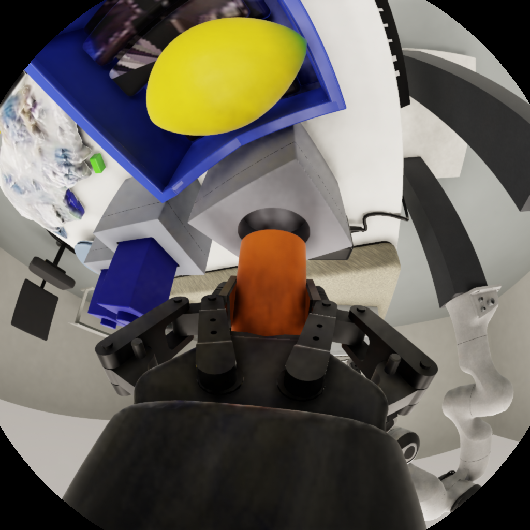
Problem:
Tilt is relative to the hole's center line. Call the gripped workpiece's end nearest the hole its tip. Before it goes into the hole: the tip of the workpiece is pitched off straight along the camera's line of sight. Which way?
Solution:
Toward the lens
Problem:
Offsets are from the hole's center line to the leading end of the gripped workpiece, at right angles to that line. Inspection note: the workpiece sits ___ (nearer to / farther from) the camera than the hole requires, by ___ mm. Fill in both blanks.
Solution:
Farther from, 8.4 mm
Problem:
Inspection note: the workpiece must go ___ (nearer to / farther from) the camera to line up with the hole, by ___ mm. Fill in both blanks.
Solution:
Nearer to, 8.4 mm
